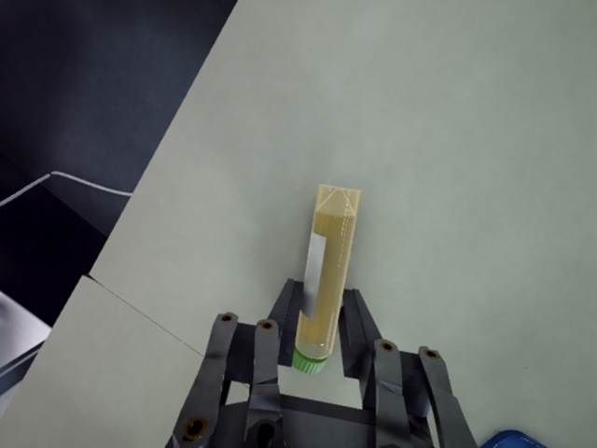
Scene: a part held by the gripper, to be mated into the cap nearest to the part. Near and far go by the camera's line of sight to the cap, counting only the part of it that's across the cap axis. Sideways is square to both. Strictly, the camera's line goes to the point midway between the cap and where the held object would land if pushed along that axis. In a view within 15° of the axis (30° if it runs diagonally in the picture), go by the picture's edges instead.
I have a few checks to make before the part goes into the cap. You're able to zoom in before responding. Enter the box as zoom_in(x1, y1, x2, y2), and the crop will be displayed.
zoom_in(190, 198, 440, 448)
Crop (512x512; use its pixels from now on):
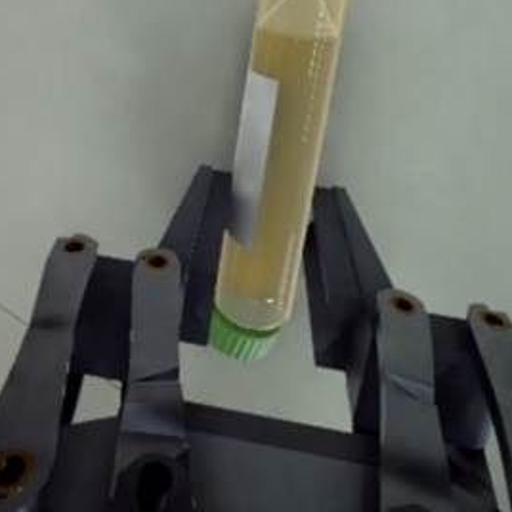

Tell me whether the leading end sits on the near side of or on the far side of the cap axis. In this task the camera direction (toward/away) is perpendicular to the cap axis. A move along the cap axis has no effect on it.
near side
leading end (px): (252, 302)
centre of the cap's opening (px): (242, 300)
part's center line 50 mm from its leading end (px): (273, 173)
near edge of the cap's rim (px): (230, 323)
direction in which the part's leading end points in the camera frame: [-0.13, 0.97, 0.21]
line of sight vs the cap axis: 52.3°
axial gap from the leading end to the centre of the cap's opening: 10 mm
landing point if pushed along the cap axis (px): (242, 323)
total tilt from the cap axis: 13.8°
